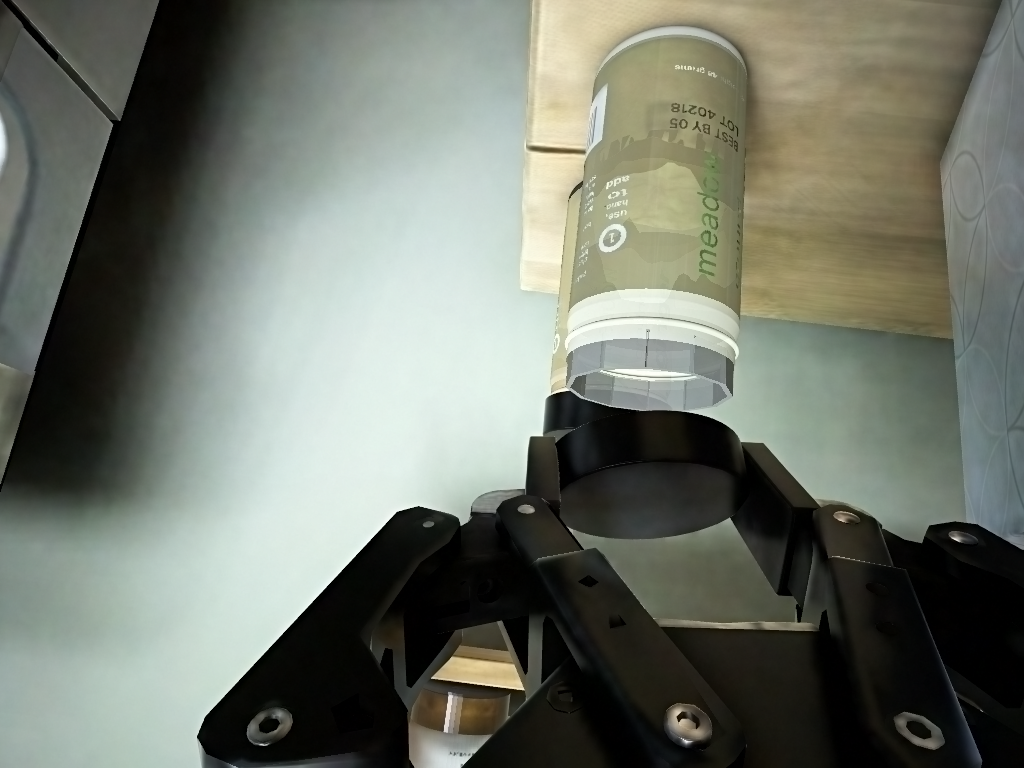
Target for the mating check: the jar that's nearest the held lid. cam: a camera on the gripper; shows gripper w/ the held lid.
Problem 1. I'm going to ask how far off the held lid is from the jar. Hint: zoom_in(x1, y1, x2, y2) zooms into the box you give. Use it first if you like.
zoom_in(480, 260, 820, 600)
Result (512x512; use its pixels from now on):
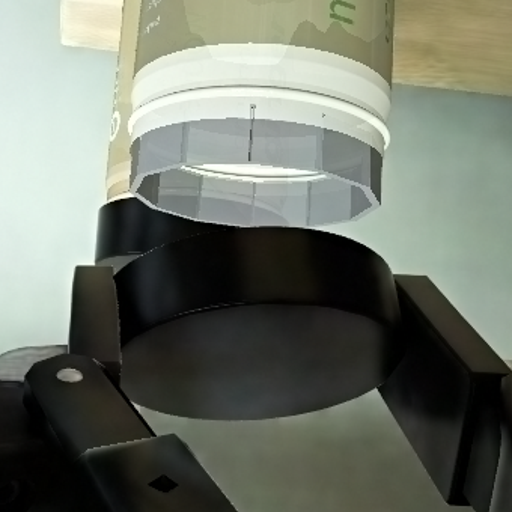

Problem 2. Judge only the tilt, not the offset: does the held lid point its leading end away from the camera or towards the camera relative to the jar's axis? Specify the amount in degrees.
18° away

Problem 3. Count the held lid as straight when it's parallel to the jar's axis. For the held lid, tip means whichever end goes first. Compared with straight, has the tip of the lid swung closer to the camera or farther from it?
farther

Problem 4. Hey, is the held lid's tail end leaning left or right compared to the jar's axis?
right
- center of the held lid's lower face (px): (243, 300)
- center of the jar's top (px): (250, 198)
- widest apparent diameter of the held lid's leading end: 293 px
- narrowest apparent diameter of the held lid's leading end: 132 px
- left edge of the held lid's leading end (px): (101, 308)
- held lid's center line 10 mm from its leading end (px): (250, 352)
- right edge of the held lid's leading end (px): (391, 291)
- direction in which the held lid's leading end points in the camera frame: [0.01, -0.82, 0.57]
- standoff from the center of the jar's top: 18.6 mm
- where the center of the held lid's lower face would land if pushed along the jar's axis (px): (250, 199)
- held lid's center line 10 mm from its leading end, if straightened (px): (240, 357)
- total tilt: 20°
